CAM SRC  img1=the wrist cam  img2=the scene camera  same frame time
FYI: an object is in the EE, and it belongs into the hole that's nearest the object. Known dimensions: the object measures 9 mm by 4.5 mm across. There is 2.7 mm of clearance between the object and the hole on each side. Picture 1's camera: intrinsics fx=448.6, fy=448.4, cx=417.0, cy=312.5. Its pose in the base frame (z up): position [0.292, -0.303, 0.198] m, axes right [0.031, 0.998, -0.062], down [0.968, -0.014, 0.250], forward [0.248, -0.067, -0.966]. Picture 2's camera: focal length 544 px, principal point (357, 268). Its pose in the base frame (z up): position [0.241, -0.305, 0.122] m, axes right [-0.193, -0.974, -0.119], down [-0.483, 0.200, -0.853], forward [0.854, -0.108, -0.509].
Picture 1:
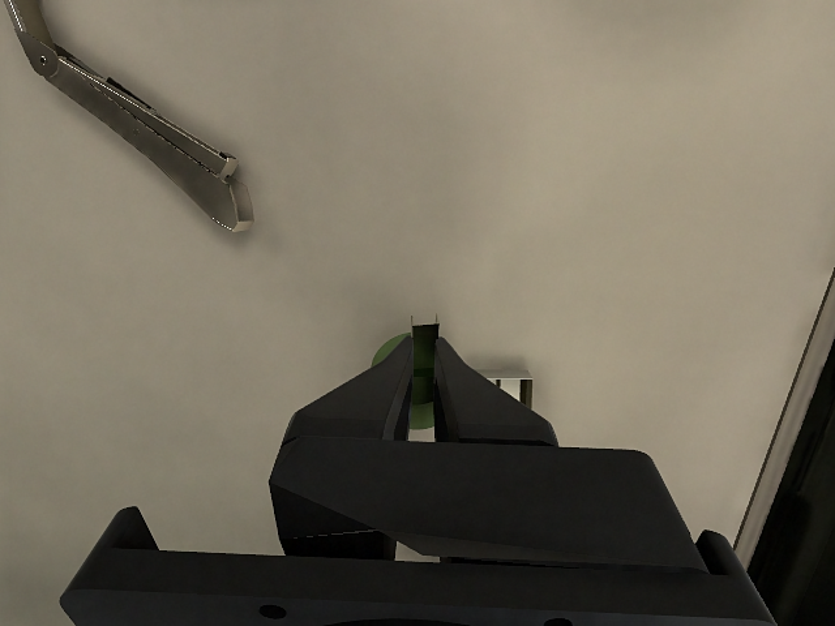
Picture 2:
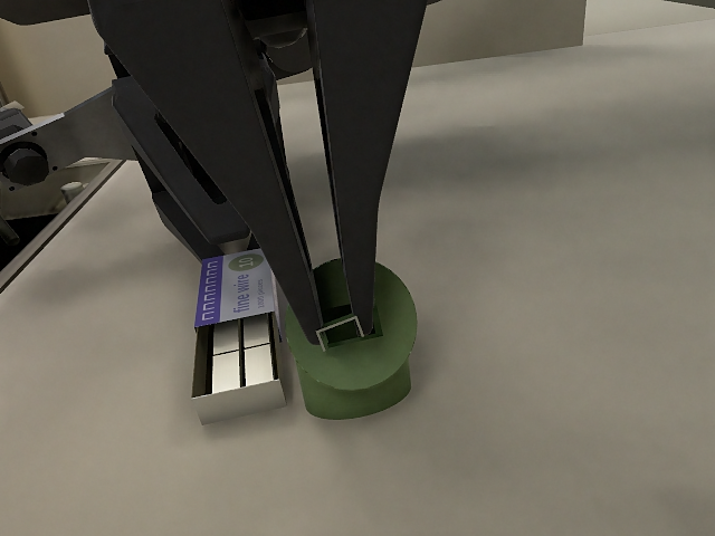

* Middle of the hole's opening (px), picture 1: (415, 366)
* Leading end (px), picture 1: (423, 363)
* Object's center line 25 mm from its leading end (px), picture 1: (425, 319)
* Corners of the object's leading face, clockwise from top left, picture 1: (411, 359), (434, 357), (436, 366), (412, 369)
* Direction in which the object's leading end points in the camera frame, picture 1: [-0.01, 0.67, 0.74]
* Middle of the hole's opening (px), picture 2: (352, 323)
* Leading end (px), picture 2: (340, 327)
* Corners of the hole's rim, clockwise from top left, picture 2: (320, 310), (375, 298), (383, 335), (328, 348)
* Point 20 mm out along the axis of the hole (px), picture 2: (359, 325)
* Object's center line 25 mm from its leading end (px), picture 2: (340, 333)
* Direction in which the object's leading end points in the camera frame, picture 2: [-0.03, 0.06, 1.00]
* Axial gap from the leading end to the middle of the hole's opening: 1 mm
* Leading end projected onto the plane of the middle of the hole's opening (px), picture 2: (339, 327)
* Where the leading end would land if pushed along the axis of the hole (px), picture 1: (424, 365)
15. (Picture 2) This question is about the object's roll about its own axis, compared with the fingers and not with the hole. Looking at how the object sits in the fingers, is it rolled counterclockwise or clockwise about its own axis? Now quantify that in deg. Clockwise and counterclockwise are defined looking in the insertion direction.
Counterclockwise, 9°
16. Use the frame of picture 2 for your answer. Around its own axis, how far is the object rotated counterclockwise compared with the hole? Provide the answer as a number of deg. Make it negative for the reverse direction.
9
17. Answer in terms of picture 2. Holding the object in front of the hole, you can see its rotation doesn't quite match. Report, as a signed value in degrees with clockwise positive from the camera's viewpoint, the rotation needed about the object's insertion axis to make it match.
+9 degrees
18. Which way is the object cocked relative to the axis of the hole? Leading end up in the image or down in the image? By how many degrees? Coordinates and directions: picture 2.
Up, 1°
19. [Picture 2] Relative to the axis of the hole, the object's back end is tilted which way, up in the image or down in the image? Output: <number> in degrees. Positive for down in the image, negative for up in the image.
1
